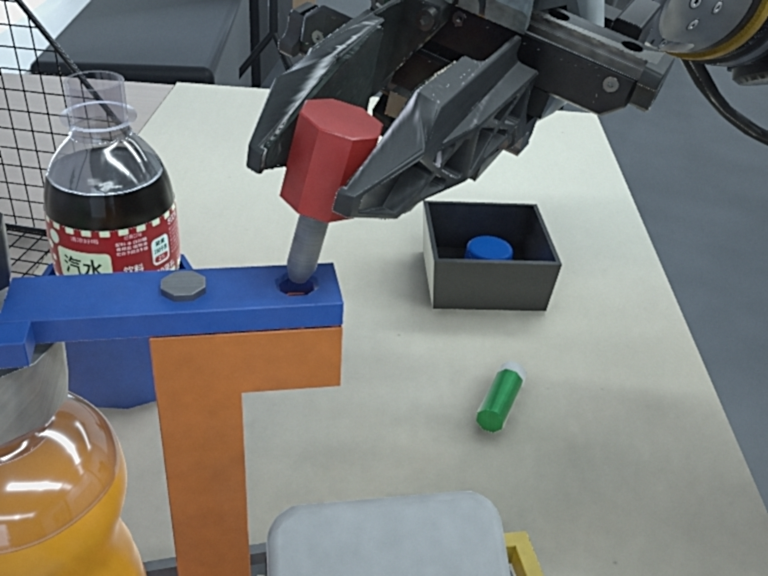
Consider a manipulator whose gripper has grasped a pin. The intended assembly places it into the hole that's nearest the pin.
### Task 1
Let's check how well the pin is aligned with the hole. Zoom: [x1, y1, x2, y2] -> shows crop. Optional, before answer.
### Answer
[210, 180, 390, 360]
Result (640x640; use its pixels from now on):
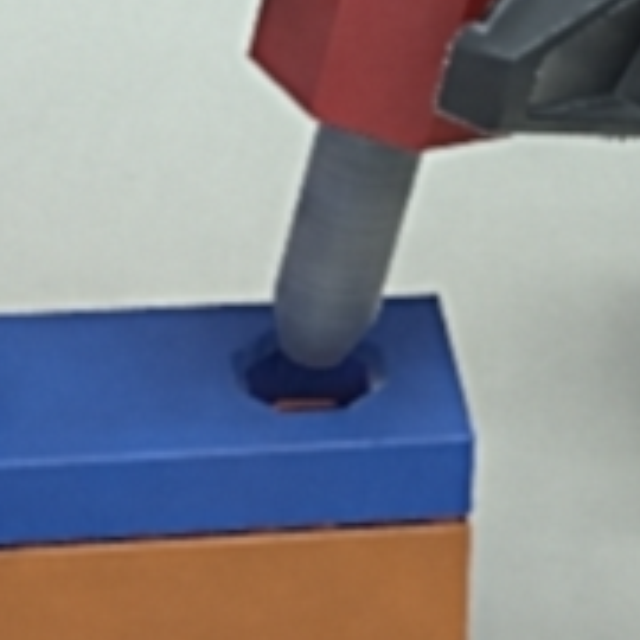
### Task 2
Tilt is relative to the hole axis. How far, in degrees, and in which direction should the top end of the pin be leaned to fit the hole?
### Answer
13° to the left
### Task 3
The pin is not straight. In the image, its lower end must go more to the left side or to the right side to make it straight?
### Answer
right
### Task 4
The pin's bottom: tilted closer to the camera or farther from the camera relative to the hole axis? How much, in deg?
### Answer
2° farther
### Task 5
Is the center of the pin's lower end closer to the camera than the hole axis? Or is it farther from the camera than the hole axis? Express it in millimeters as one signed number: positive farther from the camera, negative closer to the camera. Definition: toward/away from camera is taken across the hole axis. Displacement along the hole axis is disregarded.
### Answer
-0.1
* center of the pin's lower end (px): (311, 351)
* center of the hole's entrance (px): (308, 368)
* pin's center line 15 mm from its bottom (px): (363, 162)
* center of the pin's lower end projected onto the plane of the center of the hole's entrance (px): (311, 369)
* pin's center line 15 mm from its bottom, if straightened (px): (311, 153)
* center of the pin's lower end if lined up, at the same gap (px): (308, 350)
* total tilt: 13°
